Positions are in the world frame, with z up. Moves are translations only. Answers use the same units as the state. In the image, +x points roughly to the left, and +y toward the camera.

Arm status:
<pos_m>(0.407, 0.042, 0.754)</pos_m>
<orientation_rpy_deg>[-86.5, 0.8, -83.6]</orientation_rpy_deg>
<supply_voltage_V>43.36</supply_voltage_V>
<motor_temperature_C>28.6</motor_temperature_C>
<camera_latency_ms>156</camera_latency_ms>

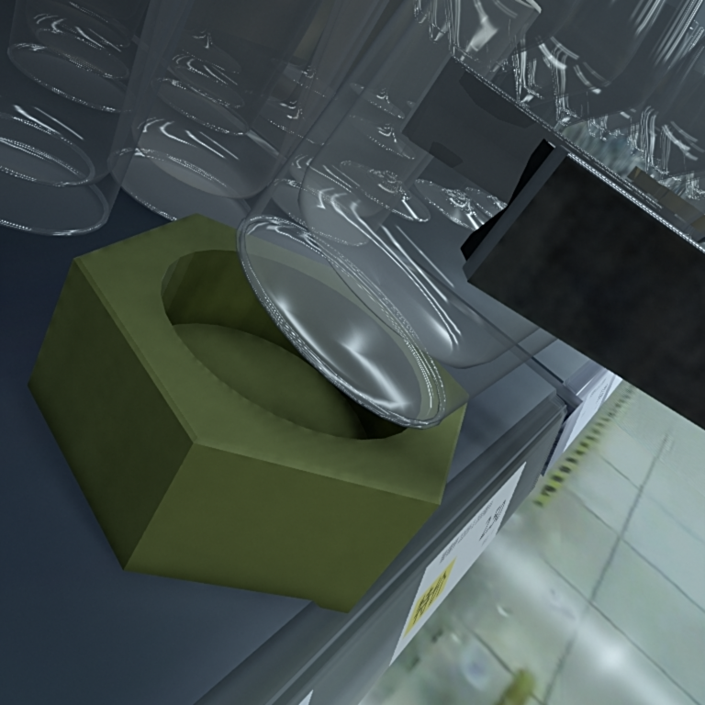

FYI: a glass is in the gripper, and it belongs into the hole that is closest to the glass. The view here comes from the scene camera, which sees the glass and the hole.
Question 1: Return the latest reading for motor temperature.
28.6 C

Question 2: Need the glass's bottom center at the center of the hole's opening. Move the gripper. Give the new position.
(0.413, 0.039, 0.745)
